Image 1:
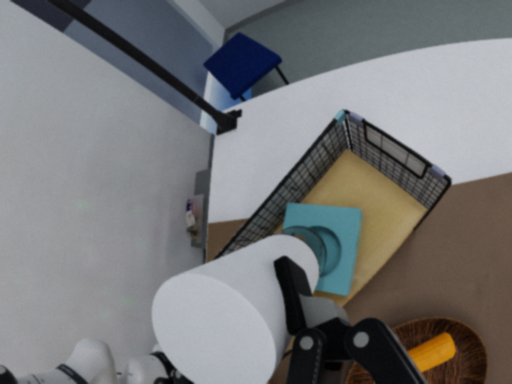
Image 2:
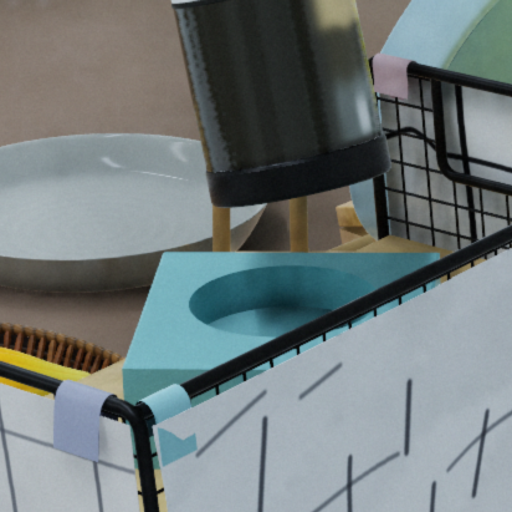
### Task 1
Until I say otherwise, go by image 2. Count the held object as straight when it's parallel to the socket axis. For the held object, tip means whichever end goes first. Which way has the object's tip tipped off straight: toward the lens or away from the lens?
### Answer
Toward the lens, by 14°.

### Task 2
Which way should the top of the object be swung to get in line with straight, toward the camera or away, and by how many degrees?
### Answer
Toward the camera, 14°

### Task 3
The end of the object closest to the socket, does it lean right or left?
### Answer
It leans right.

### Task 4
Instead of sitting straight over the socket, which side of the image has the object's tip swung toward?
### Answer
Right

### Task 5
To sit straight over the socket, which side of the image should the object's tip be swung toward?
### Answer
Left

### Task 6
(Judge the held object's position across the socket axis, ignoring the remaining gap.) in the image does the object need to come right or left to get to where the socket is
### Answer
left

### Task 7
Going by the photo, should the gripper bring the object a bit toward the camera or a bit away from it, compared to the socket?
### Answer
A bit toward the camera, 4.8 mm.
